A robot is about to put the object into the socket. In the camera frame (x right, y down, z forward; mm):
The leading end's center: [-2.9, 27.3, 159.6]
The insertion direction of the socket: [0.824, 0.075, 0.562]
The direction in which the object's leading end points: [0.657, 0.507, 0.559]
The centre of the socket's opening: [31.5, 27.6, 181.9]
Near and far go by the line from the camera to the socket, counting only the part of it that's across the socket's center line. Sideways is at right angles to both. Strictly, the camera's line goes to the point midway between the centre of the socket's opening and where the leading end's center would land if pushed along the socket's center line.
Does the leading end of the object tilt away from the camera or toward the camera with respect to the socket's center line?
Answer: Away
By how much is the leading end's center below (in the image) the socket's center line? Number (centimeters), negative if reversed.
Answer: 0.26
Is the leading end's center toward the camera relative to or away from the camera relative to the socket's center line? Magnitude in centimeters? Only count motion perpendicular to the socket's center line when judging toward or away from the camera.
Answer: Away, 0.14 cm
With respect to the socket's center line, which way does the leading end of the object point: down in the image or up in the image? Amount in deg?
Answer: Down, 25.1°
